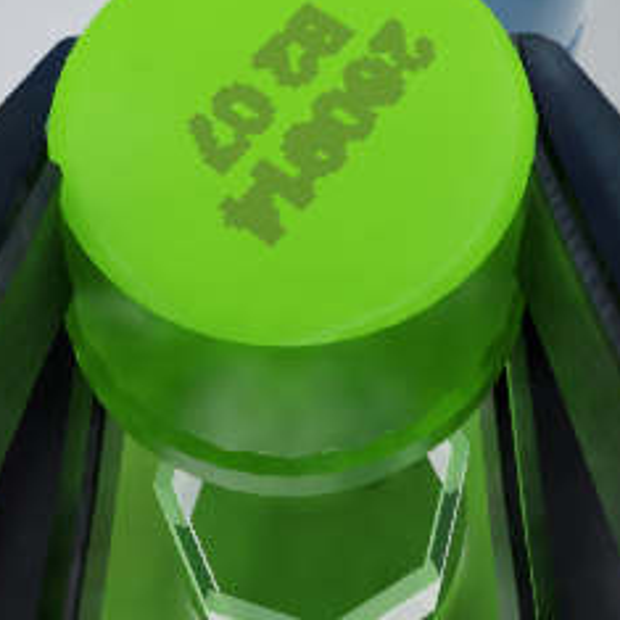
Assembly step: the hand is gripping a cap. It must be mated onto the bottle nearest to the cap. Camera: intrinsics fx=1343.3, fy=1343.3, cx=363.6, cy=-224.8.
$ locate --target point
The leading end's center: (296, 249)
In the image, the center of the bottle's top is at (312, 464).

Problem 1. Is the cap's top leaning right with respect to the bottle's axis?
yes
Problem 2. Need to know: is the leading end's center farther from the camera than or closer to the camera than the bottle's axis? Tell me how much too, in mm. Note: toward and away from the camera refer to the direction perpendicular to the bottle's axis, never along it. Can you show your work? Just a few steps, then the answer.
Leading end at (296, 249), bottle at (312, 464)
Gap along the axis ≈ 26.6 mm
Pushed straight on, it lands at (311, 367)
Its miss has a component of 95.3 px farther from the camera
Scale that way ≈ 12.74 px/mm
Offset = 95.3 / 12.74 = 7.5 mm
Answer: farther, 7.5 mm
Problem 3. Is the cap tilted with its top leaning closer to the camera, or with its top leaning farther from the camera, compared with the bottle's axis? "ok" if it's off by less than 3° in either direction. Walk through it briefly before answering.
If it were straight, the cap would be seen about 21° from end-on
It's seen about 28° from end-on
Its top leans 28 - 21 = 7° farther from the camera, so its leading end points closer to the camera
Answer: farther
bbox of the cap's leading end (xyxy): [62, 58, 527, 495]
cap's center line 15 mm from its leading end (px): (293, 130)
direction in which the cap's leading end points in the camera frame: [-0.02, 0.73, 0.68]
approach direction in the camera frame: [0.01, 0.65, 0.76]
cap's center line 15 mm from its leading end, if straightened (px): (285, 156)
